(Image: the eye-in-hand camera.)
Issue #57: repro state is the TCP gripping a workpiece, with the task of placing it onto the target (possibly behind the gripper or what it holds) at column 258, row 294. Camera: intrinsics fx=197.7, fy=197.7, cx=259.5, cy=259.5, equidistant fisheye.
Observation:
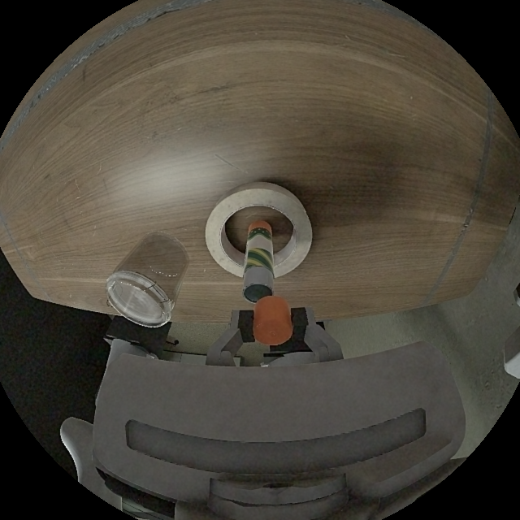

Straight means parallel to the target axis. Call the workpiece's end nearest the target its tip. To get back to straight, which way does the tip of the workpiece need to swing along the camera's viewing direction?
Toward the camera

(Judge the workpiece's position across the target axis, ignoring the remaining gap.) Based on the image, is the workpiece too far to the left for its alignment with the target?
No

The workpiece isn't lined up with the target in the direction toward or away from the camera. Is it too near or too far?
Too far

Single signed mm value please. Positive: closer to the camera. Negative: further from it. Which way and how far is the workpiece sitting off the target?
-4.8
